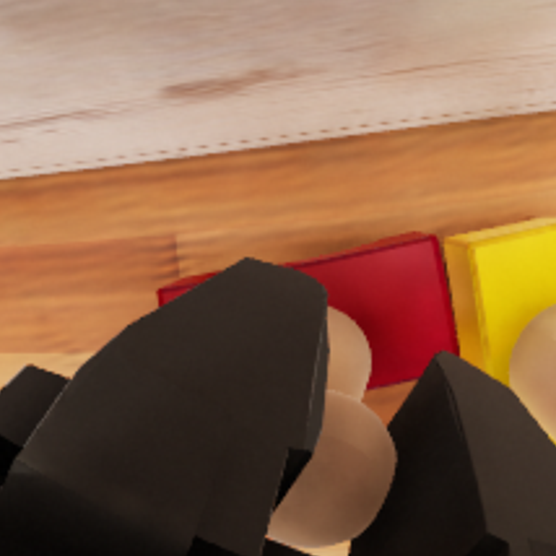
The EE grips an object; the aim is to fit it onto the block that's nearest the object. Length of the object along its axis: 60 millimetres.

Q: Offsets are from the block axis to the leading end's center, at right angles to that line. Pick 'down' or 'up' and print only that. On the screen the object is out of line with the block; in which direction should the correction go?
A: up
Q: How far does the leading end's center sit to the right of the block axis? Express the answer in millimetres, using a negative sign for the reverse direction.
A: +0.2
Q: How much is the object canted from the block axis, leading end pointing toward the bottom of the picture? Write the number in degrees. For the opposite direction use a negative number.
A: -2
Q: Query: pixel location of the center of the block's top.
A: x=309, y=334
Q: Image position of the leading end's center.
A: x=309, y=362
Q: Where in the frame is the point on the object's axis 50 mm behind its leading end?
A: x=312, y=467
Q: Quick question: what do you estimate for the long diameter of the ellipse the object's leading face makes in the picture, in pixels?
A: 123 px
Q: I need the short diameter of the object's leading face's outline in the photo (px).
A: 115 px
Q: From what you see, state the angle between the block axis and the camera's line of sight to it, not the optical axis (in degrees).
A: 11°
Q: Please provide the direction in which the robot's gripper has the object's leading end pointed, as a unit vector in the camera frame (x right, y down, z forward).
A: [0.01, 0.12, 0.99]
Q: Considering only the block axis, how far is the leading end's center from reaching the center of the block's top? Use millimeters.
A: Can't tell exactly from nearly end-on: probably 0 to 14 mm. A side view would help.
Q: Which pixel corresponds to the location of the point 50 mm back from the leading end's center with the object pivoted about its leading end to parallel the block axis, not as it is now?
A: x=300, y=457
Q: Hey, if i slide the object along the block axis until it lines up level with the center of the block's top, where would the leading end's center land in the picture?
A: x=310, y=356
